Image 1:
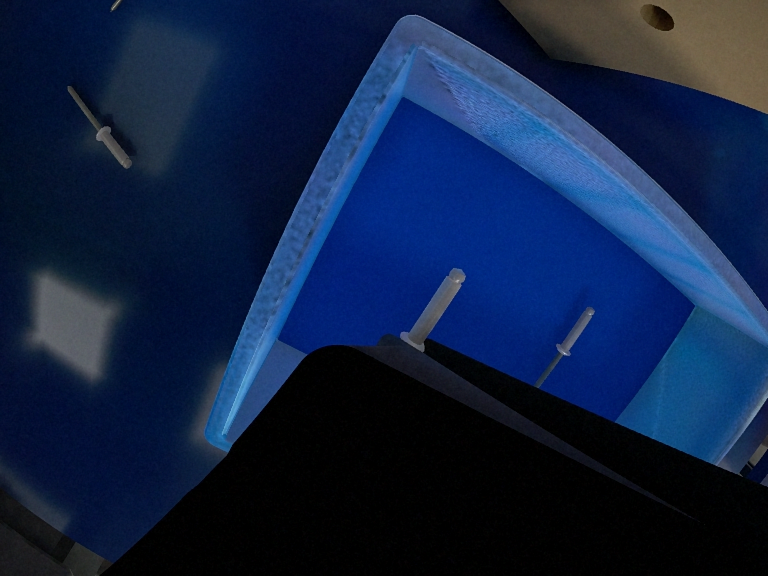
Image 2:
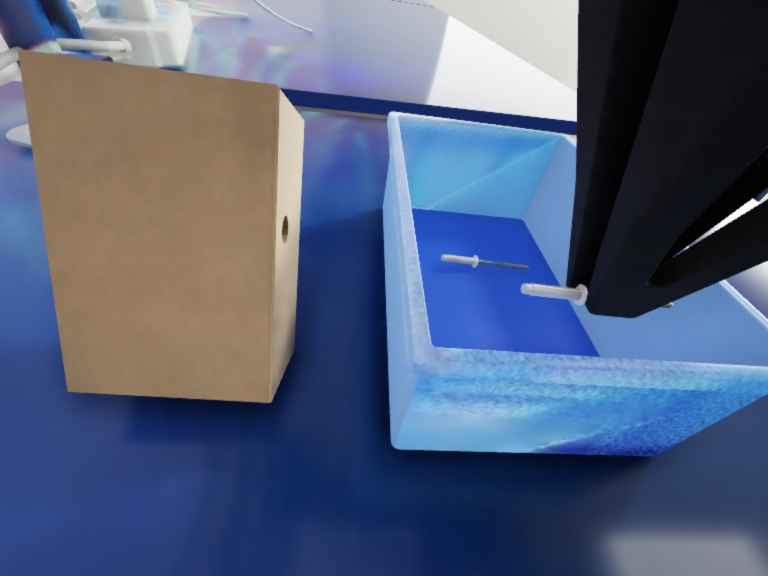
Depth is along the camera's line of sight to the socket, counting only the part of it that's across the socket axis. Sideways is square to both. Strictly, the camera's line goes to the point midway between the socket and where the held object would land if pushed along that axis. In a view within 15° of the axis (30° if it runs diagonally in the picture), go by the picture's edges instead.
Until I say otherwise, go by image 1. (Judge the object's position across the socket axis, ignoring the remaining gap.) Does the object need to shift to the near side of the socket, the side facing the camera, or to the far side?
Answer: near
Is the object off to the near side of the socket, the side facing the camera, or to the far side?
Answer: far
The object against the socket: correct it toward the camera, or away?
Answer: toward the camera
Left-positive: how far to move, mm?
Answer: -9.2 mm
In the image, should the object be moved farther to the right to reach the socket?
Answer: Yes
